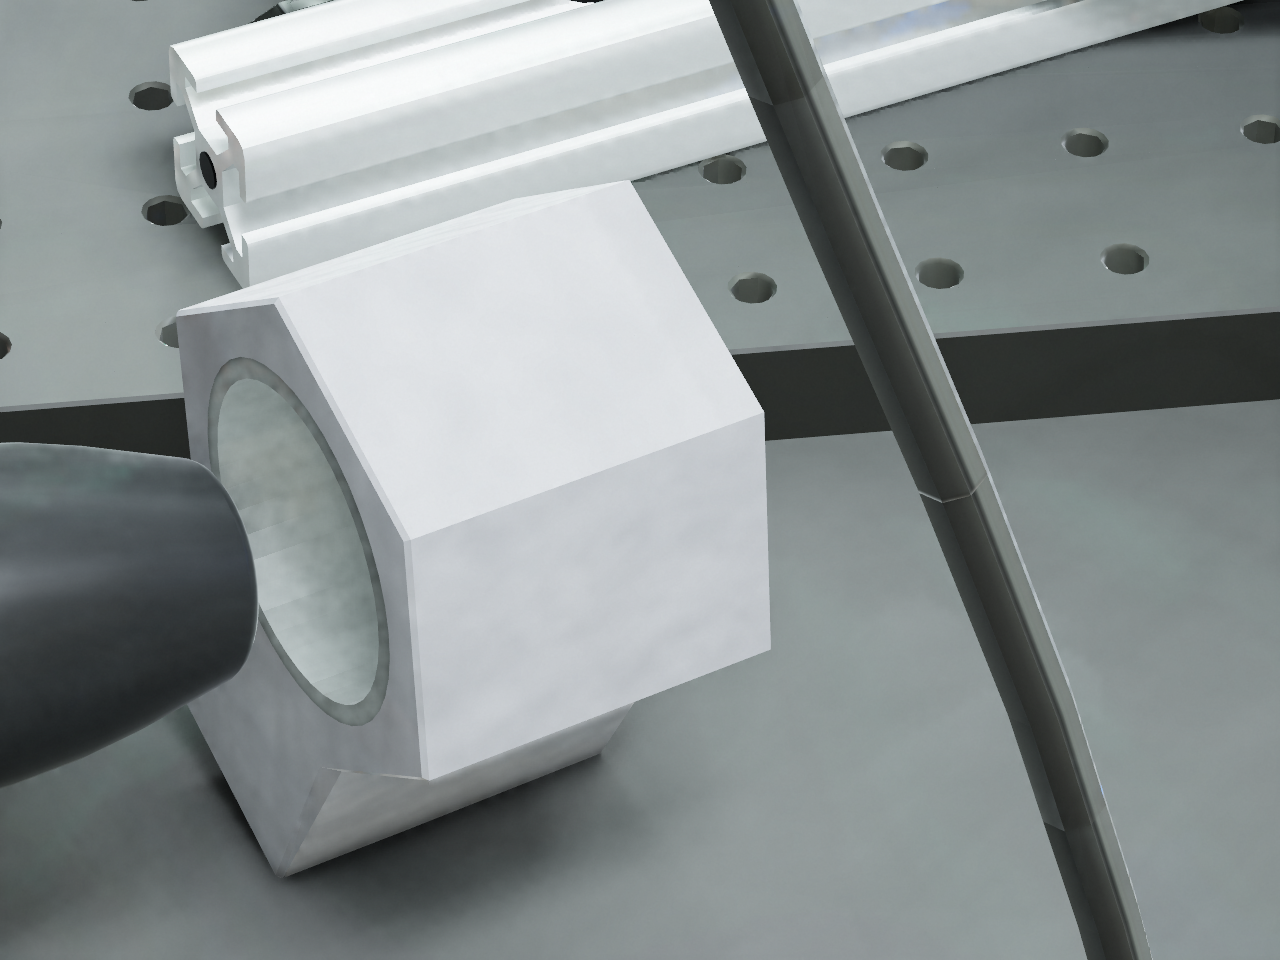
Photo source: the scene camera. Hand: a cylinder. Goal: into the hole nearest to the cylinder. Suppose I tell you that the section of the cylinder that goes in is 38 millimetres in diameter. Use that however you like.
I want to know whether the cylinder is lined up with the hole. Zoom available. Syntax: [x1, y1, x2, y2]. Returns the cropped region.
[0, 260, 650, 910]
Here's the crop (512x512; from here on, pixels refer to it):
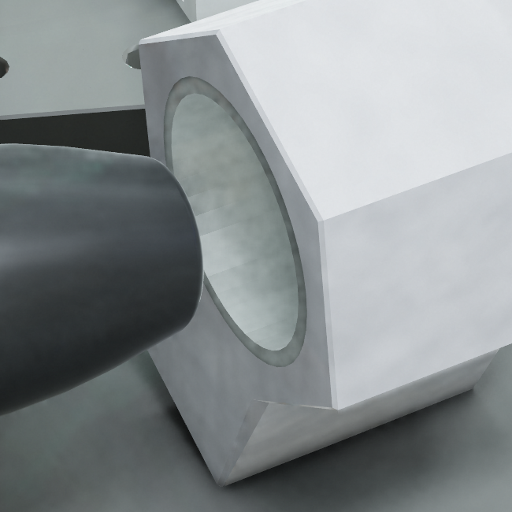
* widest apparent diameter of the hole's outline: 270 px
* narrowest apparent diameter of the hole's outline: 93 px

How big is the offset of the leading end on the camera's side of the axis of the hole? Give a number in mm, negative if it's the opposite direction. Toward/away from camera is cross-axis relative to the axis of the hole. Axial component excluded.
0.0

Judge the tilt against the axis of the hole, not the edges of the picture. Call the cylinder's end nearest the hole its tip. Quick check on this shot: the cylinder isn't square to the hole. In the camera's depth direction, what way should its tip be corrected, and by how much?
Toward the camera, 5°
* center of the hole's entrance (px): (233, 222)
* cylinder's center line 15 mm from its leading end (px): (72, 261)
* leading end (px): (169, 242)

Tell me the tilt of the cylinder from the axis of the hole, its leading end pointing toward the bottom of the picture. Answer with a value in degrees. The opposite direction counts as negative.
8
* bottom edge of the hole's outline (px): (279, 350)
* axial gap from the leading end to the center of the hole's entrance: 10.1 mm
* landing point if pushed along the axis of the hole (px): (232, 219)
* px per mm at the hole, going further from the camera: 2.4
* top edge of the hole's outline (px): (187, 94)
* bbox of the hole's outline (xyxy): [171, 93, 298, 349]
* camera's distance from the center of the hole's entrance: 55.7 cm
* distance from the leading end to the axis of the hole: 0.4 mm
